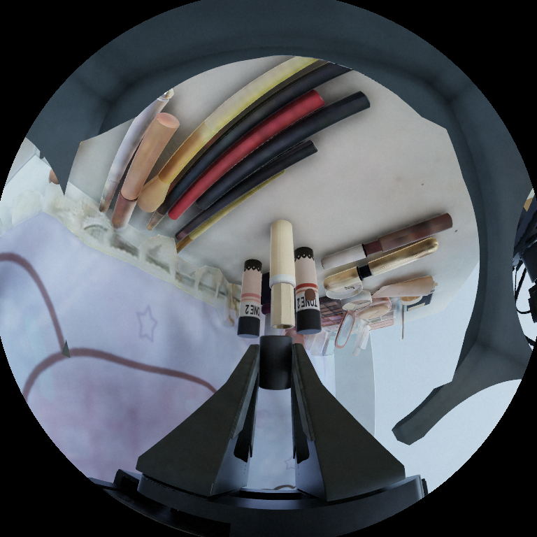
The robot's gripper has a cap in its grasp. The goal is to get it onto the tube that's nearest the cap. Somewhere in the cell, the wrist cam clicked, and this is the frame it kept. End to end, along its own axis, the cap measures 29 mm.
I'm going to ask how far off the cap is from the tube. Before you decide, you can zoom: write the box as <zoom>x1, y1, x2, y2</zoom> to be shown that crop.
<zoom>220, 310, 320, 410</zoom>
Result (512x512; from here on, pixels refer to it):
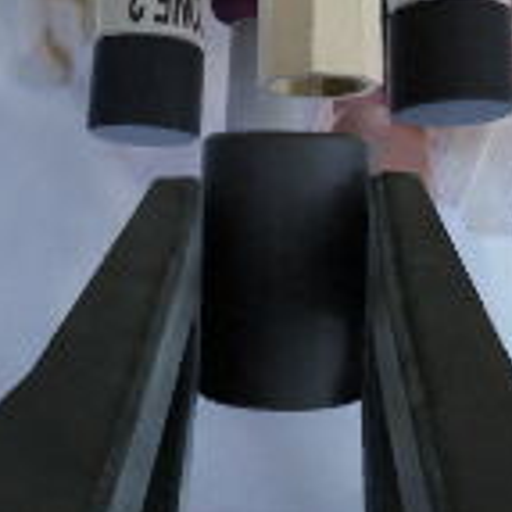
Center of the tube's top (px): [320, 87]
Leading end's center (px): [287, 135]
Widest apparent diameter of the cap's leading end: 171 px
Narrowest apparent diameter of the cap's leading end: 10 px
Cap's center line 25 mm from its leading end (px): [282, 360]
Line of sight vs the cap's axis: 86°
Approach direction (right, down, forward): [0.02, -0.85, 0.52]
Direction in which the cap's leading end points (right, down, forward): [0.02, -0.91, 0.40]
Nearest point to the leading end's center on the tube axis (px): [320, 142]
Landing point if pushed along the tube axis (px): [287, 79]

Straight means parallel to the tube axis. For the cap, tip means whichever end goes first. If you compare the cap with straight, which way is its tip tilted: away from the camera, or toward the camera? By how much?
Toward the camera, 8 degrees

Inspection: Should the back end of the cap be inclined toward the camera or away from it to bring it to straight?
The back end should be inclined 8° toward the camera.

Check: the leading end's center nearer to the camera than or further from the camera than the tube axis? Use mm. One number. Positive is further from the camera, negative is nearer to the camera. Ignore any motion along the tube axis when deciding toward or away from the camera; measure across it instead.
-4

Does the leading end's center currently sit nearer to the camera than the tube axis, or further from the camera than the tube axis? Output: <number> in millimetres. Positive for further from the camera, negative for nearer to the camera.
-4
